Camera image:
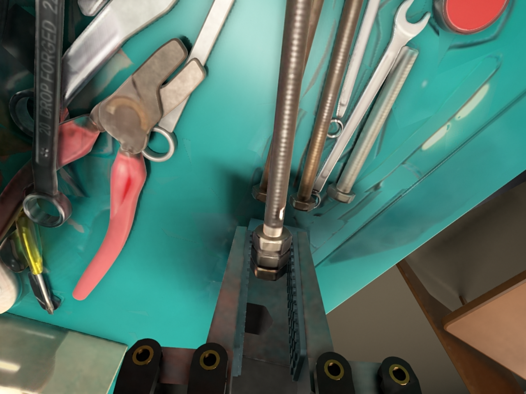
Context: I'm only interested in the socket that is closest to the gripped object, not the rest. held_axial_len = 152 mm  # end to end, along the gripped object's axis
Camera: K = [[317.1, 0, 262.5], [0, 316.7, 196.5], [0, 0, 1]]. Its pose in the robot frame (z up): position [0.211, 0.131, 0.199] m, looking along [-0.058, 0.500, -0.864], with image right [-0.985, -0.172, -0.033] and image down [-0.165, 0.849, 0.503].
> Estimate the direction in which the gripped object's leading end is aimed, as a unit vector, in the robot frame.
[-0.09, 0.99, 0.07]

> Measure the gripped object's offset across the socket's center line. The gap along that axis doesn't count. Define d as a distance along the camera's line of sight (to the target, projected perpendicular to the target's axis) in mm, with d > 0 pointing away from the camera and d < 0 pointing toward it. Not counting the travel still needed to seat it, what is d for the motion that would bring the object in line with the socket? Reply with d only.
-10.6

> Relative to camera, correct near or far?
Near

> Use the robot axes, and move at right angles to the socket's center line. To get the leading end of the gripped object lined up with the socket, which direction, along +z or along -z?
+z

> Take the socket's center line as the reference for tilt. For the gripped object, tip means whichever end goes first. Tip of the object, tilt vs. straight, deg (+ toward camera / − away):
3°

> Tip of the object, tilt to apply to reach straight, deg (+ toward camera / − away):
-3°

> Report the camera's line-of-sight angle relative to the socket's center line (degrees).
39°

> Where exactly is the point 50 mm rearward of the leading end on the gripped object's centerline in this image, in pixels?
(278, 178)

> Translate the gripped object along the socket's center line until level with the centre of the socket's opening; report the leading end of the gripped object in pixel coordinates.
(259, 302)

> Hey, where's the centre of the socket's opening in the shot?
(253, 318)

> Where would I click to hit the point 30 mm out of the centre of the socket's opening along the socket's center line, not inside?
(263, 275)

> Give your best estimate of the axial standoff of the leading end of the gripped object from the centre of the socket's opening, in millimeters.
24.3 mm

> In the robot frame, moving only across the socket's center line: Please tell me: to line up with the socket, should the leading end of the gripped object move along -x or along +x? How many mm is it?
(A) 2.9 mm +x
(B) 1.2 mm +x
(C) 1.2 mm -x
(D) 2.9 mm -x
A

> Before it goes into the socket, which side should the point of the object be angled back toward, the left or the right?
It should be angled back toward the left.

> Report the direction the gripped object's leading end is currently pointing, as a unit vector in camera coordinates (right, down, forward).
[-0.09, 0.89, 0.44]
